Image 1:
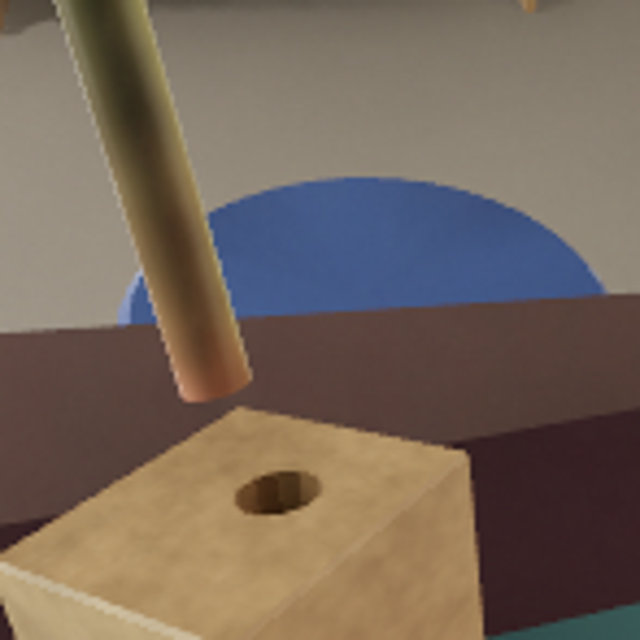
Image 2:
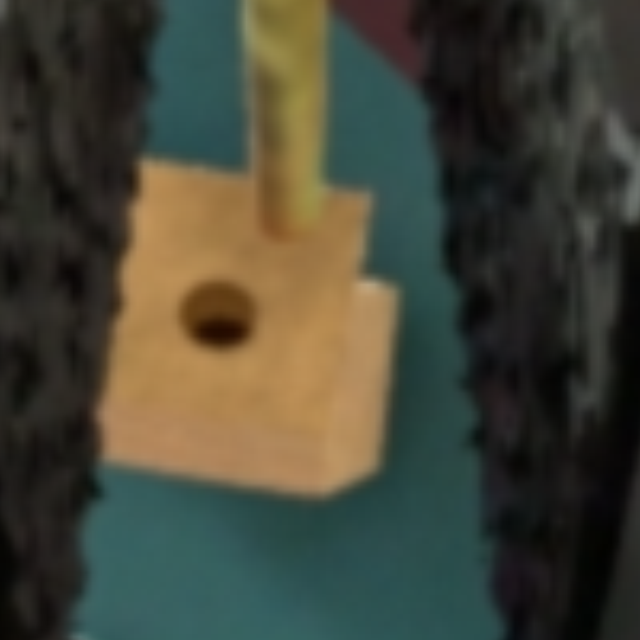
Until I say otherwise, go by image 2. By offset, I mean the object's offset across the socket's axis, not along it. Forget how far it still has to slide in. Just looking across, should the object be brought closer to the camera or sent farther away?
closer
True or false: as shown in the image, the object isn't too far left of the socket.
True
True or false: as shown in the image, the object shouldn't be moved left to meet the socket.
False
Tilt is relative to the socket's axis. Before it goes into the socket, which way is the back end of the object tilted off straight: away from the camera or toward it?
The back end is tilted 5° away from the camera.
